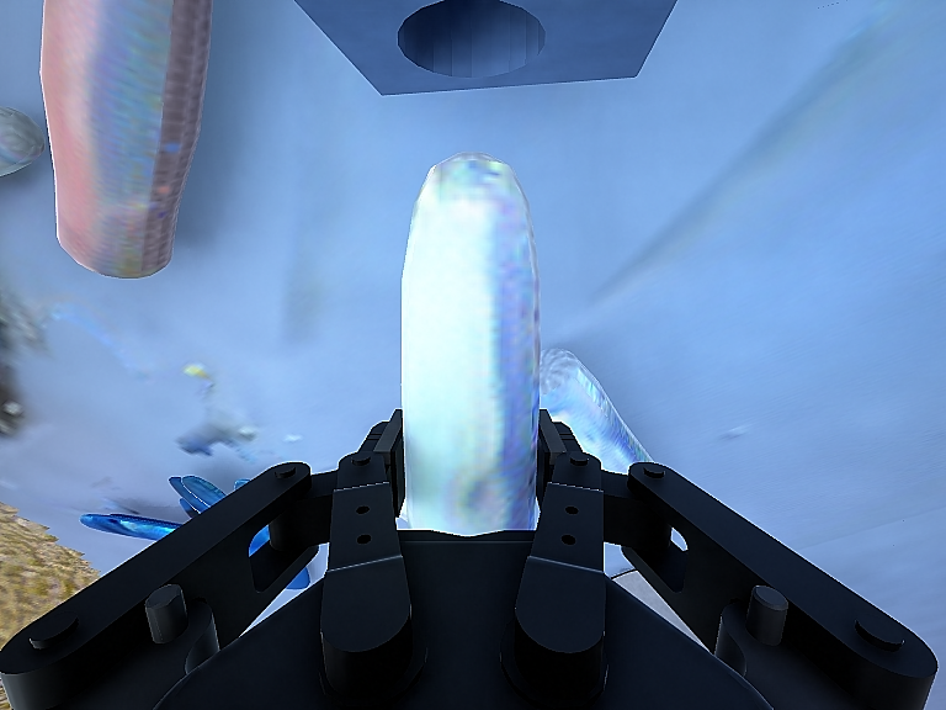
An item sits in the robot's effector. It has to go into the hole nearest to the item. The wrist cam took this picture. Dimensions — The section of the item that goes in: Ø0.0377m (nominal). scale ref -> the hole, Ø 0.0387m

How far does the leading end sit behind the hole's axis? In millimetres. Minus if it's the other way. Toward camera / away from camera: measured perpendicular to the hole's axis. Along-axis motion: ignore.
6.4
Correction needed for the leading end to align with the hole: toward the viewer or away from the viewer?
toward
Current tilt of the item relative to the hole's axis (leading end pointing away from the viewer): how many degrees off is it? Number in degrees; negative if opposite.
1
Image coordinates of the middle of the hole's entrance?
[471, 44]
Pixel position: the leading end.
[472, 156]
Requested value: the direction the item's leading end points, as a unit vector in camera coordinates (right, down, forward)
[0.00, -0.98, -0.21]
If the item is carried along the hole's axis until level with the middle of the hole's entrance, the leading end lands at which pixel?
[471, 56]
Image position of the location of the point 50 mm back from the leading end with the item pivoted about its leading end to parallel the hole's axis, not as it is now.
[473, 324]
